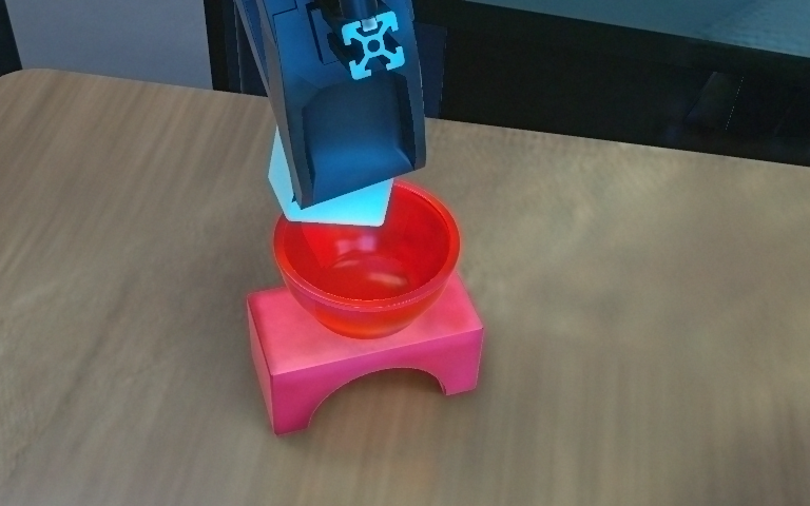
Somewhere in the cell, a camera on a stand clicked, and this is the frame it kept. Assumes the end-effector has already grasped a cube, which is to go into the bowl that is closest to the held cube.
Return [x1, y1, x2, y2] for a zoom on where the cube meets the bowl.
[40, 0, 510, 470]
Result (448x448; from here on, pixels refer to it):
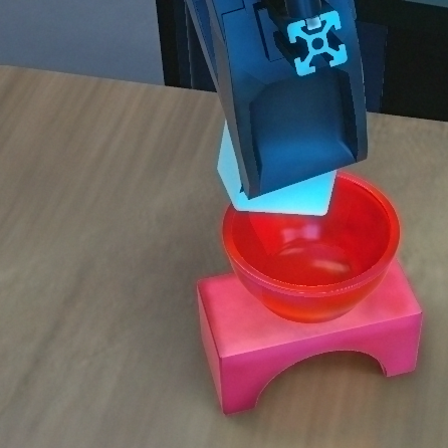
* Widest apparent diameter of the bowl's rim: 160 px
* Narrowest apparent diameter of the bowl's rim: 113 px
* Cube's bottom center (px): (270, 193)
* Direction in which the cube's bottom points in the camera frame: [-0.21, 0.88, 0.43]

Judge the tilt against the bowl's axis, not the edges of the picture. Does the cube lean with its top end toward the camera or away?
away

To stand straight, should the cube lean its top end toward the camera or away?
toward

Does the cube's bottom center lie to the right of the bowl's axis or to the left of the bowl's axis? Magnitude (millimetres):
10.7 mm left

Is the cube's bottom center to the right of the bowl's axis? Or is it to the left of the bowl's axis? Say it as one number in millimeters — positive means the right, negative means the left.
-10.7

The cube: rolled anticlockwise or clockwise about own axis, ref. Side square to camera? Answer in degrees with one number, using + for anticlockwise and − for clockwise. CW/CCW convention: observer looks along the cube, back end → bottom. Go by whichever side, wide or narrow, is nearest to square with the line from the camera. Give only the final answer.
18
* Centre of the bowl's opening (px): (311, 225)
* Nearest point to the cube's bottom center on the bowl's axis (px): (312, 187)
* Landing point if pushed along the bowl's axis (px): (270, 231)

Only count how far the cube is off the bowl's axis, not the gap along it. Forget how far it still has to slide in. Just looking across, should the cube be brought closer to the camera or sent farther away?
farther away
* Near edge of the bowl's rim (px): (312, 285)
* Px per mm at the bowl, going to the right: 3.8
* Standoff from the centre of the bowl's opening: 13.8 mm
